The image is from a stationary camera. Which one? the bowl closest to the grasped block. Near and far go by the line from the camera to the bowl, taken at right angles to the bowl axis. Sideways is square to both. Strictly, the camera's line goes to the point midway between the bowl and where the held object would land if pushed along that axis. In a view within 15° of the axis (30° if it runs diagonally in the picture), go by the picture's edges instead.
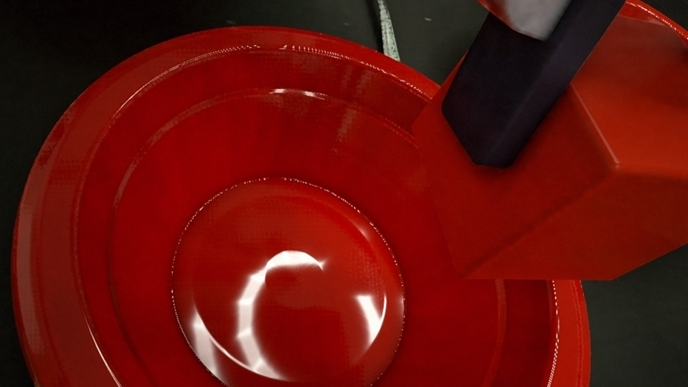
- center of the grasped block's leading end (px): (505, 200)
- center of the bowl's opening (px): (340, 216)
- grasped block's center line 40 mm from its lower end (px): (628, 100)
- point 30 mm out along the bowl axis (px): (382, 159)
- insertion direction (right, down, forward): [-0.30, 0.56, 0.77]
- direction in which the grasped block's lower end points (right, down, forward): [-0.30, 0.56, 0.77]
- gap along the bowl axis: 31 mm
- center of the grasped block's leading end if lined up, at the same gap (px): (384, 157)
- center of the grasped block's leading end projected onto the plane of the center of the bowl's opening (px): (444, 251)
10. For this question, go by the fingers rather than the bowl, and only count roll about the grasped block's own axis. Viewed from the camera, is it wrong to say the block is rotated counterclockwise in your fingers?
No
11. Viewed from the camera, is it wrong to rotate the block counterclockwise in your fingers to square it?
Yes
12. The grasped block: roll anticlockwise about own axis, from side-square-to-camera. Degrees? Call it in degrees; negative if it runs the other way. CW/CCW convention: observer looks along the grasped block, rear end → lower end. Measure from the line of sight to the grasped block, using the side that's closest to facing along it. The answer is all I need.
-32
